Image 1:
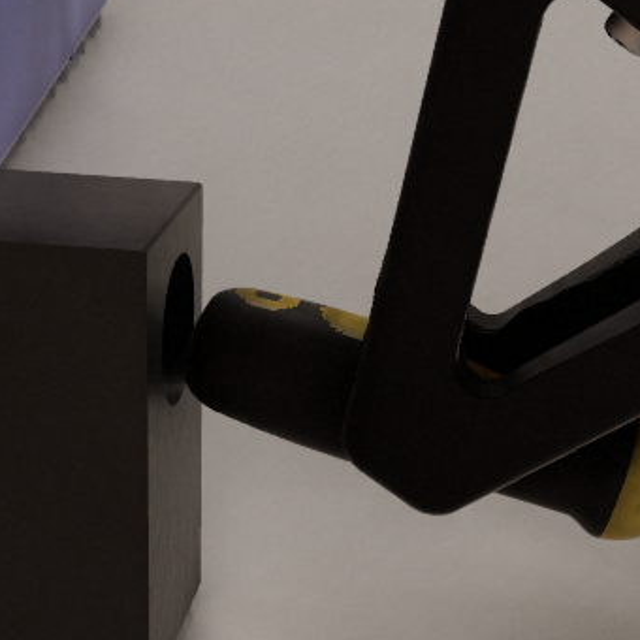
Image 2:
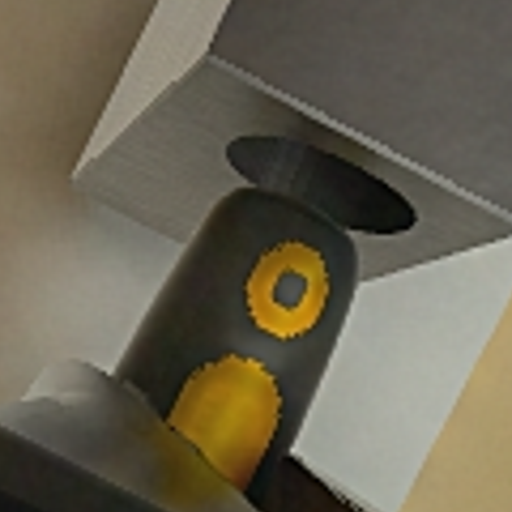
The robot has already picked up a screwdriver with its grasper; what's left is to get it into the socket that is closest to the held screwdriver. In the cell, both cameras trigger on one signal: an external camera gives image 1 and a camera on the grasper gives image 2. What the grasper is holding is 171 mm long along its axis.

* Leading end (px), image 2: [304, 203]
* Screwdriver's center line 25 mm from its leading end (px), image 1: [385, 398]
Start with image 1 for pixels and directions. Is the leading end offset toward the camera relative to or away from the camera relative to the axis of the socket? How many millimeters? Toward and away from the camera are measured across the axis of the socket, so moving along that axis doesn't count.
Toward, 0.3 mm
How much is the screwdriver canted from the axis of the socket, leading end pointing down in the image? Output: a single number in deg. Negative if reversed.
-14
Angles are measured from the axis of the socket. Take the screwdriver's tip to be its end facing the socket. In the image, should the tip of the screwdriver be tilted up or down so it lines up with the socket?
down
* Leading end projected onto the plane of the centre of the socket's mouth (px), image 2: [312, 185]
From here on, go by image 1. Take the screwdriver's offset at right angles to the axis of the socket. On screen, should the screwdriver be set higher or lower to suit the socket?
higher
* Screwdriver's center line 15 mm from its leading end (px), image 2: [229, 354]
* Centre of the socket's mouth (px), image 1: [178, 329]
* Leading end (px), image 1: [193, 335]
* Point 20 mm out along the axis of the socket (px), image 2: [234, 393]
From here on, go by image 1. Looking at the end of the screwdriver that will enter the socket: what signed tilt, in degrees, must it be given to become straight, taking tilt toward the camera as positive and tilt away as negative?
-4°
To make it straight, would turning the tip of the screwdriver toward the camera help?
No
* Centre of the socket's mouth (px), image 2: [319, 186]
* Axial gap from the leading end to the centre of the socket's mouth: 1.9 mm
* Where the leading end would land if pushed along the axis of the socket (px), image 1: [178, 334]
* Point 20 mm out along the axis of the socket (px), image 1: [339, 340]
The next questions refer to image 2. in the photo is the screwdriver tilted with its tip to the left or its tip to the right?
right
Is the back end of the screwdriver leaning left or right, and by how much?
Left, 4°
